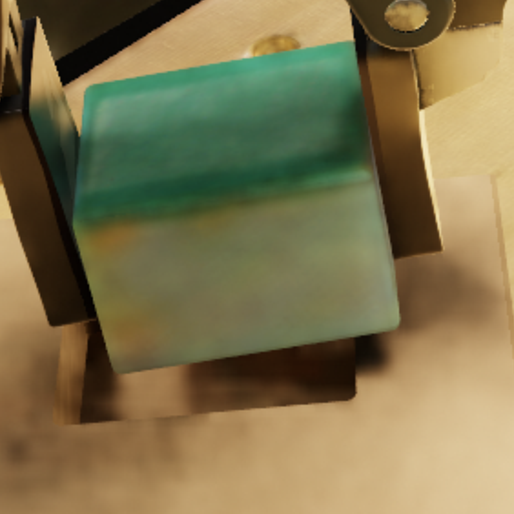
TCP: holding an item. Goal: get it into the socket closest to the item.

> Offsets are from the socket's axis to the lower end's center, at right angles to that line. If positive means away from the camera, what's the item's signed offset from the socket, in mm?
+2.0 mm
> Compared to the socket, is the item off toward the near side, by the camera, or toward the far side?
Toward the far side, 2.0 mm.
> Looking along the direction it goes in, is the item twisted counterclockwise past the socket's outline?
Yes.
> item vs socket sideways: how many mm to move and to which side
7.7 mm, left
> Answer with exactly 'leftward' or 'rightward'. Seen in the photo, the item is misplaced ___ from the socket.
rightward
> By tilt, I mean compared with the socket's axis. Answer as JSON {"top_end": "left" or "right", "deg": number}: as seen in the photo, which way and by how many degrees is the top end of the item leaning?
{"top_end": "left", "deg": 3}
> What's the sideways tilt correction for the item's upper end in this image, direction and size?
Right, 3°
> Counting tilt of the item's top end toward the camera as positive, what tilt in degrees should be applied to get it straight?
4°
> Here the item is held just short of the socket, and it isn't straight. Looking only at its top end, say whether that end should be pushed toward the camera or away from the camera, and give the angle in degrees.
Toward the camera, 4°
